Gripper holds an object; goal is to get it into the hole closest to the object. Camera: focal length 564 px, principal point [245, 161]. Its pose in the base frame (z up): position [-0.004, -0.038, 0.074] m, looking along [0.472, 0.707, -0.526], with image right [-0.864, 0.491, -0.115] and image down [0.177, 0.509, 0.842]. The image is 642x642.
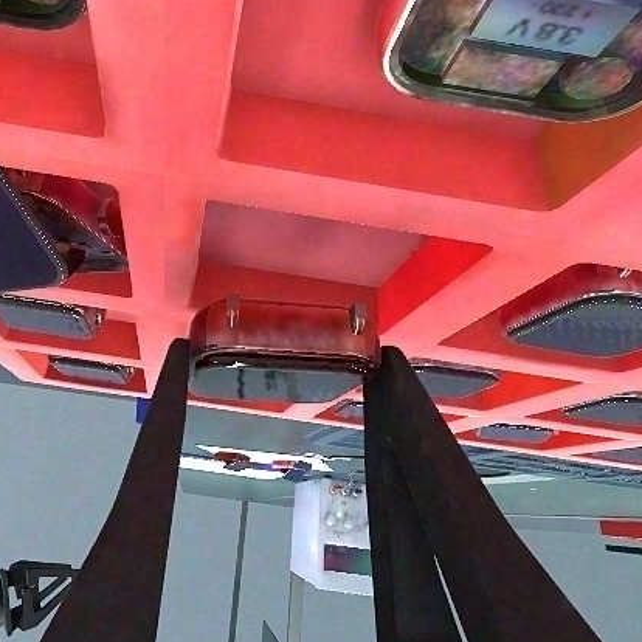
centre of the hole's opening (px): [310, 284]
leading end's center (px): [272, 323]
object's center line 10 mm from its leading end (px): [272, 372]
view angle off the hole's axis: 69.8 degrees
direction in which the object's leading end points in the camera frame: [0.03, -0.84, 0.54]
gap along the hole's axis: 11.4 mm
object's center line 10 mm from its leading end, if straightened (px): [268, 372]
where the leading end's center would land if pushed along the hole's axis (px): [277, 273]
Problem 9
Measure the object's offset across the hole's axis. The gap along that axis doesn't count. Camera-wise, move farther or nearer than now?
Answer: Farther
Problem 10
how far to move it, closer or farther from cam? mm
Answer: farther, 5.2 mm
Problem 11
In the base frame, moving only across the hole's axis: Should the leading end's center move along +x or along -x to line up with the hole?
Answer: -x
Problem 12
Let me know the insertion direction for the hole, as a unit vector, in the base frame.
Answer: [0.00, 0.00, -1.00]
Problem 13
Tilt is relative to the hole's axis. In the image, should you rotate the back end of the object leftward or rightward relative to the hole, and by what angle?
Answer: Leftward, 5.0°
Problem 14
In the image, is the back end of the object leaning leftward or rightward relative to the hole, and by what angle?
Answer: Rightward, 5.0°
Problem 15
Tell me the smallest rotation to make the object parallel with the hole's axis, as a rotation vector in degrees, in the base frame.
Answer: [2, 5, 0]
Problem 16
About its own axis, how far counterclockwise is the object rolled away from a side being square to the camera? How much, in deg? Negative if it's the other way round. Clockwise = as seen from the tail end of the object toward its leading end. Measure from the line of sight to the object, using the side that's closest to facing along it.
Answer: -10.0
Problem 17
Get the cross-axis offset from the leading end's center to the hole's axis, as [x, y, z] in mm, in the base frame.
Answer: [-4.6, 8.1, 0.0]
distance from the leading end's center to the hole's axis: 9.3 mm
